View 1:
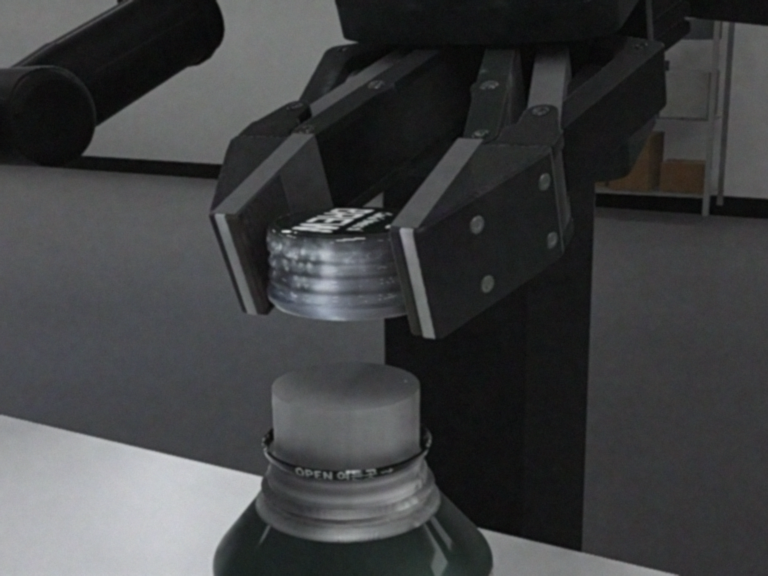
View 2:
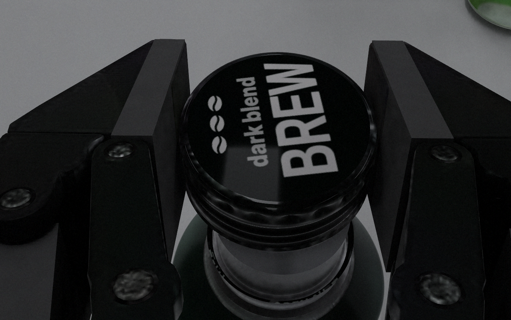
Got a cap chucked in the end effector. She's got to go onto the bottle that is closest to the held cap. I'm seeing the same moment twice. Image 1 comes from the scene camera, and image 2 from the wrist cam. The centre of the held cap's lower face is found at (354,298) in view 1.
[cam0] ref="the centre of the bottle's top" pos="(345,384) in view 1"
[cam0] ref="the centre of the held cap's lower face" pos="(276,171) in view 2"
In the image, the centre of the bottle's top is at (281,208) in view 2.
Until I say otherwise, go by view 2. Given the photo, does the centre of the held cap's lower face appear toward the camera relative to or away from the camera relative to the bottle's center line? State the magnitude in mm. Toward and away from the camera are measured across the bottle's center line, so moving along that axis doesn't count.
Toward, 1.6 mm

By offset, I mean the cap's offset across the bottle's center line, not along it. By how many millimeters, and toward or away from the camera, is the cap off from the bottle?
1.6 mm toward the camera.

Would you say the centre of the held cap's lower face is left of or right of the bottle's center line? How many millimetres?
Left, 1.7 mm

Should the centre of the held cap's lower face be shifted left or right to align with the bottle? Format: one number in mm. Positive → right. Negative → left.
1.7
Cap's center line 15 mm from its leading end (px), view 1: (352,232)
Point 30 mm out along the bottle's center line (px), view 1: (342,255)
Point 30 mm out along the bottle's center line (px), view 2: (285,138)
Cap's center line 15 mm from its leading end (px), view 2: (277,129)
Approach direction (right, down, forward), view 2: [0.02, 0.54, 0.84]
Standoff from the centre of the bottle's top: 20.0 mm
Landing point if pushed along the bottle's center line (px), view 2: (274,214)
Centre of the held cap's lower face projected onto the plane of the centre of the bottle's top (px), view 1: (355,383)

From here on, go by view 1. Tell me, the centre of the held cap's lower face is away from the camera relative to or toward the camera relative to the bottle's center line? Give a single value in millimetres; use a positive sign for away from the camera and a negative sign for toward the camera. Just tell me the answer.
0.5

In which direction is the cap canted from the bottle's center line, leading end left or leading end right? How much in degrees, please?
Right, 0.3°
